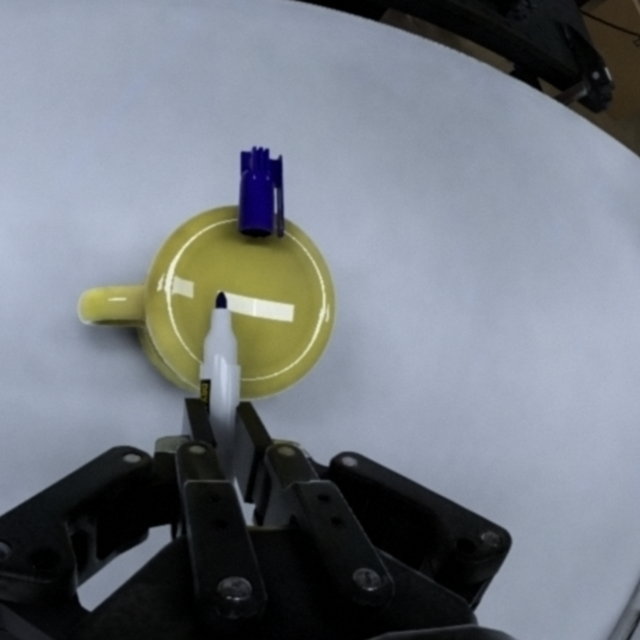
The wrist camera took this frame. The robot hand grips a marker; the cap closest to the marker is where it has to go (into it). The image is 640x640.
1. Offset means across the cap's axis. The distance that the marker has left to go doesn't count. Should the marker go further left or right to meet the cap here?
right

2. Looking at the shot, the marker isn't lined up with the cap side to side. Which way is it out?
Left

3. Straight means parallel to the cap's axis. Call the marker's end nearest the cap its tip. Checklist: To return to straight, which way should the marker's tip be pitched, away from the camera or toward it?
The tip should be pitched 6° toward the camera.

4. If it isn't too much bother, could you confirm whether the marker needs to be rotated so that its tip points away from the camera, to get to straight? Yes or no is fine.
No

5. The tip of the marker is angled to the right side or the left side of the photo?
It is angled to the left side.

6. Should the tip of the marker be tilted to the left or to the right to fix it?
The tip should be tilted to the right.

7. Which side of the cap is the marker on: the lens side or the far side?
the lens side

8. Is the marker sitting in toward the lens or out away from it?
in
